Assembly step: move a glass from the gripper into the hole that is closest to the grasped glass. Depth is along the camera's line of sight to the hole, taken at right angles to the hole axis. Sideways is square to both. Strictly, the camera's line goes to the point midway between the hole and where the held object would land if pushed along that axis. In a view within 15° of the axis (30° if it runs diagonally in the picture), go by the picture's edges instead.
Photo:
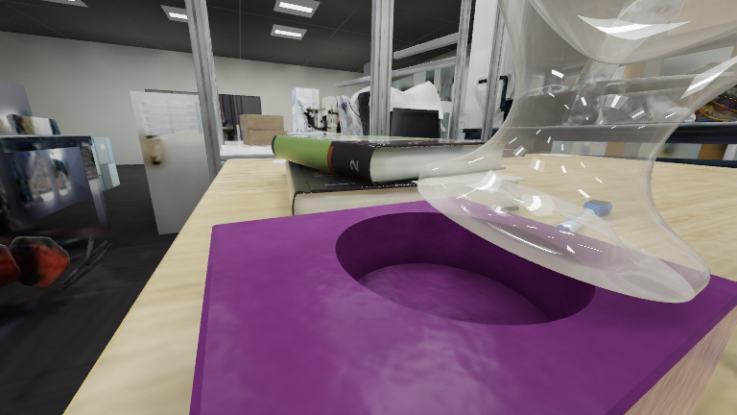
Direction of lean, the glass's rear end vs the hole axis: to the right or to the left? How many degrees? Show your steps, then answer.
Bottom at [529, 219]
30 mm back along its center line: [595, 90]
If it were straight, that would be at [555, 87]
The difference has a component of 41.1 px to the right
At about 5.76 px/mm, that's 41.1 / 5.76 = 7.1 mm
Its rear end leans asin(7.1 / 30) = 14° that way, so its bottom points to the left
Answer: right, 14 degrees
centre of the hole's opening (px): [449, 245]
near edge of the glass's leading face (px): [546, 268]
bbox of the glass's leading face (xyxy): [417, 178, 693, 303]
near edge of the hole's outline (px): [418, 310]
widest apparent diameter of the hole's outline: 263 px
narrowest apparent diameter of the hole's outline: 104 px
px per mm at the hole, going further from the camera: 1.5
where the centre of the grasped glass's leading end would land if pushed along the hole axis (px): [522, 251]
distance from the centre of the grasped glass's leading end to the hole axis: 18.1 mm
